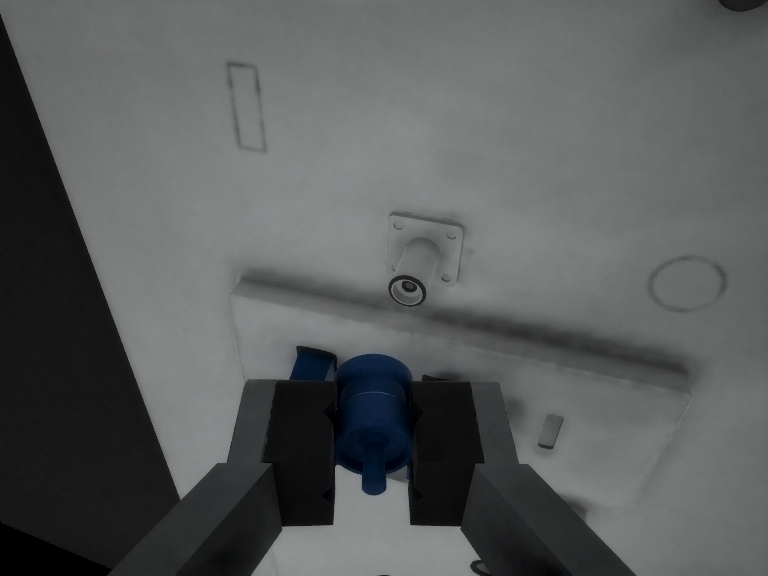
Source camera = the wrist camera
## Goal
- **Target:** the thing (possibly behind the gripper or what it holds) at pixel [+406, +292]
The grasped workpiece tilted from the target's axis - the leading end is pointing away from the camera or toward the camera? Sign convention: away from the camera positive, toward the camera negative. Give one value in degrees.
9
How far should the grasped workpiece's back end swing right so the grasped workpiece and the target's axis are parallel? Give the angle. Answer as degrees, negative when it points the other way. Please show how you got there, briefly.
Leading end at (372, 382)
20 mm back along its center line: (373, 475)
If it were straight, that would be at (335, 477)
The difference has a component of 34.7 px right
At about 6.59 px/mm, that's 34.7 / 6.59 = 5.3 mm
Its back end leans asin(5.3 / 20) = 15° that way, so its leading end points left
=> -15
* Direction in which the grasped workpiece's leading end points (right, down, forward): [-0.02, -0.57, 0.82]
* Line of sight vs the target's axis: 41°
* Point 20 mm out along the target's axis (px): (380, 357)
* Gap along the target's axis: 26.3 mm
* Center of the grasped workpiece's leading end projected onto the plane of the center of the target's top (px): (408, 293)
